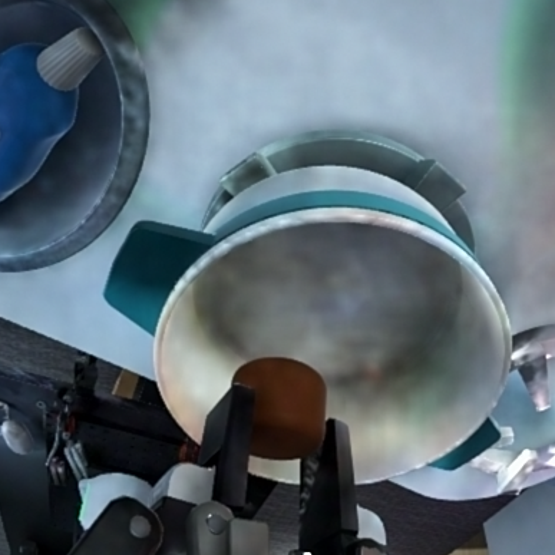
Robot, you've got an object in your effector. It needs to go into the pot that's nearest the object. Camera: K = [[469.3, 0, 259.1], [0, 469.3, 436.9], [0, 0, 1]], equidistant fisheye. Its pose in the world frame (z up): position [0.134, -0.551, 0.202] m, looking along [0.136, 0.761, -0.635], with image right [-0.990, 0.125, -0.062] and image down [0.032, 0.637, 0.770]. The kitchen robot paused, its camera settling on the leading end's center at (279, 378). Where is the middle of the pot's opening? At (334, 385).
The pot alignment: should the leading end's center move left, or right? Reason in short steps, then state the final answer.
Leading end at (279, 378), pot at (334, 385)
Gap along the axis ≈ 3.2 mm
Pushed straight in, it lands at (280, 372)
Its miss has a component of 54.4 px left
Scale that way ≈ 2.99 px/mm
Offset = 54.4 / 2.99 = 18.2 mm
=> right
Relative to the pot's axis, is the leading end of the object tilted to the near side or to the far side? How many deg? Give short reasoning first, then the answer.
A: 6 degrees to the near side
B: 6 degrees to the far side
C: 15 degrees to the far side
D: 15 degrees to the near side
If it were straight, the object would be seen about 43° from end-on
It's seen about 58° from end-on
Its rear end leans 58 - 43 = 15° to the far side, so its leading end points to the near side
=> D
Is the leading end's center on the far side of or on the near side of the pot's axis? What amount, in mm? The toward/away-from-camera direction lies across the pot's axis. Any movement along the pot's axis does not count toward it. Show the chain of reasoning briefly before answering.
Leading end at (279, 378), pot at (334, 385)
Gap along the axis ≈ 3.2 mm
Pushed straight in, it lands at (280, 372)
Its miss has a component of 13.6 px to the near side
Scale that way ≈ 2.18 px/mm
Offset = 13.6 / 2.18 = 6.2 mm
=> 6.2 mm to the near side
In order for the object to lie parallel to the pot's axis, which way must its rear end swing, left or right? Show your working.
Leading end at (279, 378)
20 mm back along its center line: (273, 434)
If it were straight, that would be at (277, 425)
The difference has a component of 5.1 px left
At about 3.32 px/mm, that's 5.1 / 3.32 = 1.5 mm
Its rear end leans asin(1.5 / 20) = 4° that way, so its leading end points right
=> right
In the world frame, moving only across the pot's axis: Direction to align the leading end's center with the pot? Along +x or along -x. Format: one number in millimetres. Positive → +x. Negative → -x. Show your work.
Move right ≈ 18.2 mm, along [-1.00, 0.04, 0.00]
Move to the far side ≈ 6.3 mm, along [0.04, 1.00, 0.00]
x: 18.2 × -1.0 + 6.3 × 0.04 = -17.9 mm
=> -17.9
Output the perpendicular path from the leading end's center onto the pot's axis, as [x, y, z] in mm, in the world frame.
[-17.9, 7.0, 0.0]
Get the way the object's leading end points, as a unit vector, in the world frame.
[-0.09, -0.25, -0.97]
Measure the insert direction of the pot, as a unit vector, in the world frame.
[0.00, 0.00, -1.00]
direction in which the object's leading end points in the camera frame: [0.11, -0.90, 0.41]
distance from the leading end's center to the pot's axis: 19.2 mm
